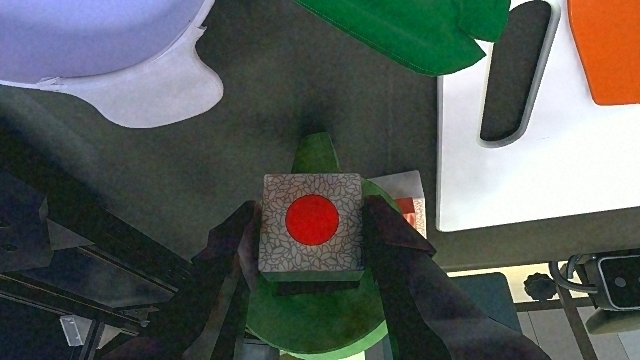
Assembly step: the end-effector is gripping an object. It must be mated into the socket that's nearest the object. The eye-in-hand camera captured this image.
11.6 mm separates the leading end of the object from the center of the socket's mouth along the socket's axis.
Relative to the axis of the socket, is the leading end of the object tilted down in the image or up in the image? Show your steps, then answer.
Leading end at [313, 235]
20 mm back along its center line: [312, 219]
If it were straight, that would be at [297, 211]
The difference has a component of 8.4 px down in the image
At about 2.46 px/mm, that's 8.4 / 2.46 = 3.4 mm
Its back end leans asin(3.4 / 20) = 10° that way, so its leading end points up in the image
Answer: up
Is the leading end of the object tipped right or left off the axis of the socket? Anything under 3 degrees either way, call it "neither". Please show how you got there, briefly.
Leading end at [313, 235]
20 mm back along its center line: [312, 219]
If it were straight, that would be at [297, 211]
The difference has a component of 14.2 px right
At about 2.69 px/mm, that's 14.2 / 2.69 = 5.3 mm
Its back end leans asin(5.3 / 20) = 15° that way, so its leading end points left
Answer: left
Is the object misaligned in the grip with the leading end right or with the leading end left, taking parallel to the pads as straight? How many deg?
0 degrees
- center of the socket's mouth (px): [314, 249]
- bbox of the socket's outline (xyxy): [271, 205, 360, 297]
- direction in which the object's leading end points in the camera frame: [0.01, 0.42, 0.91]
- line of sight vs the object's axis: 16 degrees
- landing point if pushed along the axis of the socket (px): [321, 246]
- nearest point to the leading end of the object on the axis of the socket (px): [305, 238]
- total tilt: 18 degrees
